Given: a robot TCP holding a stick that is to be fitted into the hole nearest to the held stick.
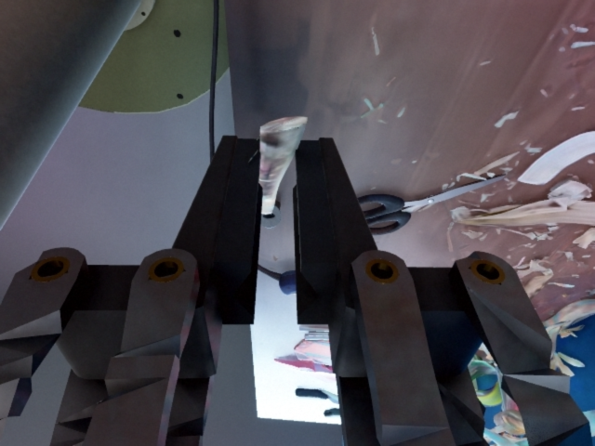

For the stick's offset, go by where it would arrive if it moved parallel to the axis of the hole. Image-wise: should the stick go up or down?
Down
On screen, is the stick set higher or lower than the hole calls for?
higher
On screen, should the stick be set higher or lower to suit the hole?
lower
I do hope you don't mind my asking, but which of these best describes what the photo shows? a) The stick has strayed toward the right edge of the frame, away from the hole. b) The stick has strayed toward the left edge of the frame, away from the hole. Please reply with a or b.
b
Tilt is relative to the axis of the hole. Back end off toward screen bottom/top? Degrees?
Toward screen top, 4°
